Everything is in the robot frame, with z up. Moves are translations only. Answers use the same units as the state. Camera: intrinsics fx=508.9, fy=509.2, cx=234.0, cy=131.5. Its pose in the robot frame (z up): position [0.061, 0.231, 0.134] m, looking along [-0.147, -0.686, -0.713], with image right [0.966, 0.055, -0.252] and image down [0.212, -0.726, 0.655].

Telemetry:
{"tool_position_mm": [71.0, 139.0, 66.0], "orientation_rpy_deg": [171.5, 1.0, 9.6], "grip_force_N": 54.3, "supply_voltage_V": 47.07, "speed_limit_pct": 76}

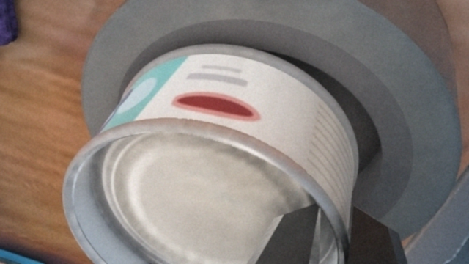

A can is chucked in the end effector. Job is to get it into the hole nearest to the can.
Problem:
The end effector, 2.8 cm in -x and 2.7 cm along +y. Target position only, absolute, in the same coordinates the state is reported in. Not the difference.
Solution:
[43.0, 166.0, 66.0]
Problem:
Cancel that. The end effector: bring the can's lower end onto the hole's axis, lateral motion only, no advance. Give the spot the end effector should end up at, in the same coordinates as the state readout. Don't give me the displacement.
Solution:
[76.5, 136.6, 66.0]
